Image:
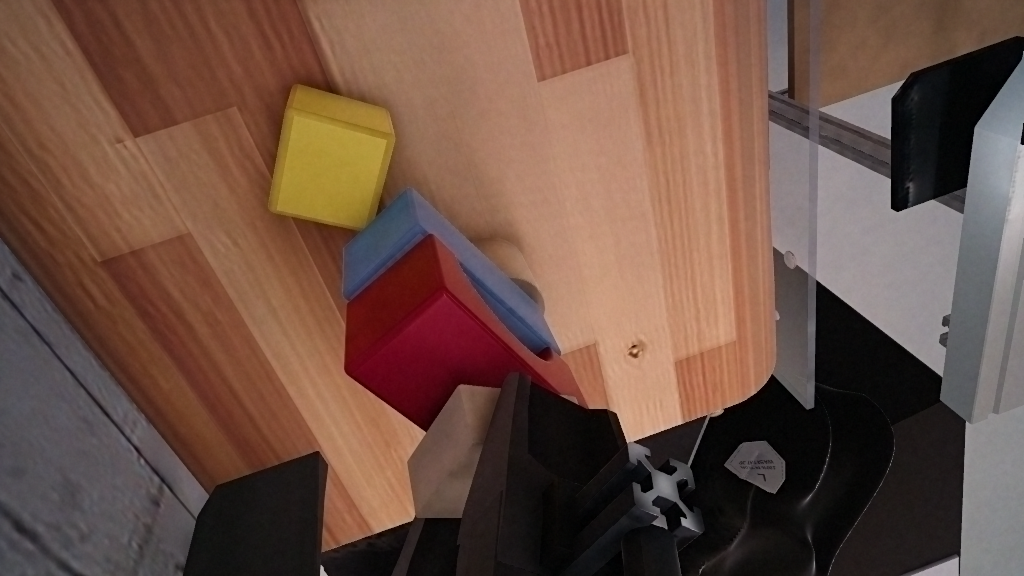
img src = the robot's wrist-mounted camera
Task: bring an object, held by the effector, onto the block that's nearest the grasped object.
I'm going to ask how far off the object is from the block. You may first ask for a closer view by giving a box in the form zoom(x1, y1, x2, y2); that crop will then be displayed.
zoom(250, 86, 740, 576)
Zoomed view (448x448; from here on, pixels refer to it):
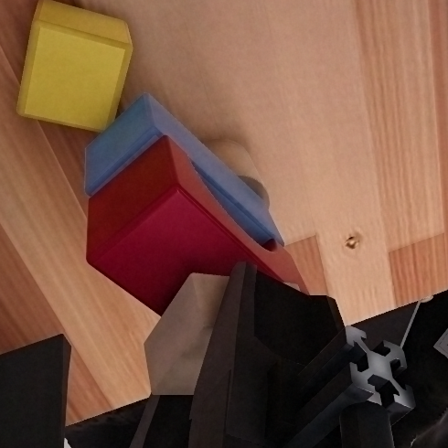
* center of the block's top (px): (213, 292)
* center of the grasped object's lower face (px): (220, 313)
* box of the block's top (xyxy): [83, 184, 322, 377]
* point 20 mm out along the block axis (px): (230, 351)
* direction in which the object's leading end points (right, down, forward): [-0.26, -0.70, 0.67]
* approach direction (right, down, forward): [-0.22, -0.49, 0.84]
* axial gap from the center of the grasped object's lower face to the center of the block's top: 6 mm
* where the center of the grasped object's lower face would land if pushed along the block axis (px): (215, 297)
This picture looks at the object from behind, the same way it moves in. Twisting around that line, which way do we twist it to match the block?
Clockwise.
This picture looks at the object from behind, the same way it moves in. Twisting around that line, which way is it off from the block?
Counterclockwise.
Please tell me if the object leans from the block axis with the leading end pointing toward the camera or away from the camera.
toward
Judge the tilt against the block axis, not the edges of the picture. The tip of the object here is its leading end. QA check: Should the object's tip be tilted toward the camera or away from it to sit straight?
The tip should be tilted 15° away from the camera.
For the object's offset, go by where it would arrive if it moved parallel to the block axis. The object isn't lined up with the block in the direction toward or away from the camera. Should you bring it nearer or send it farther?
Nearer
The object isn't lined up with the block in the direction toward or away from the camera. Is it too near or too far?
Too far
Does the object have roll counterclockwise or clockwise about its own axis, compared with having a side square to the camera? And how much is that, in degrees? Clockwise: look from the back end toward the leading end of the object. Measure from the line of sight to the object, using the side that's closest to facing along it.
clockwise, 35 degrees
